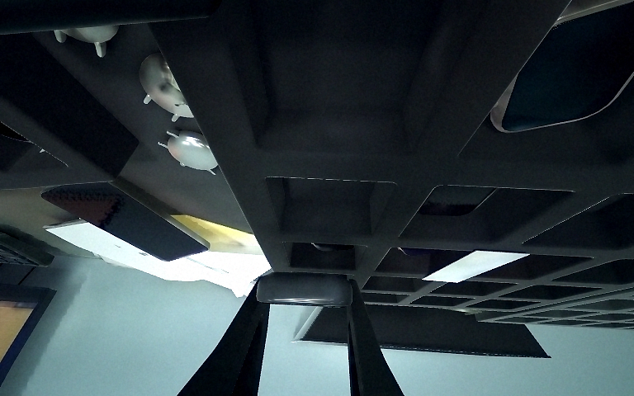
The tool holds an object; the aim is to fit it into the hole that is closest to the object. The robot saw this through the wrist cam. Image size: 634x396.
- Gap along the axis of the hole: 0.0360 m
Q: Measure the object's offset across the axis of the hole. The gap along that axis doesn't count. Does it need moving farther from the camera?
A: Yes.
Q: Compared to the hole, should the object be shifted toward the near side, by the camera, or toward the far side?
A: Toward the far side, 4.5 mm.
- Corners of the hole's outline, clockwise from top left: [262, 176], [399, 183], [372, 237], [279, 232]
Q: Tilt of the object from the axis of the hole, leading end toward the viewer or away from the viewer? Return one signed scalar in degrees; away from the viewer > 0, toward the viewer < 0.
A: -10
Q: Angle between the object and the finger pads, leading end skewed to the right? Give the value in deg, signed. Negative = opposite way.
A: 0
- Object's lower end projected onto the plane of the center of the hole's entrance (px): [313, 208]
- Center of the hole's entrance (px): [327, 213]
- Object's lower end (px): [308, 276]
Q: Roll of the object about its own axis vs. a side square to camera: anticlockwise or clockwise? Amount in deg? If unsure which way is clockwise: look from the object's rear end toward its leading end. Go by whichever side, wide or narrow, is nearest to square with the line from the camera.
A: 5 degrees anticlockwise
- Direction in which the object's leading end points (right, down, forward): [0.04, -0.92, 0.39]
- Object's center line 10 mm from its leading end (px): [306, 300]
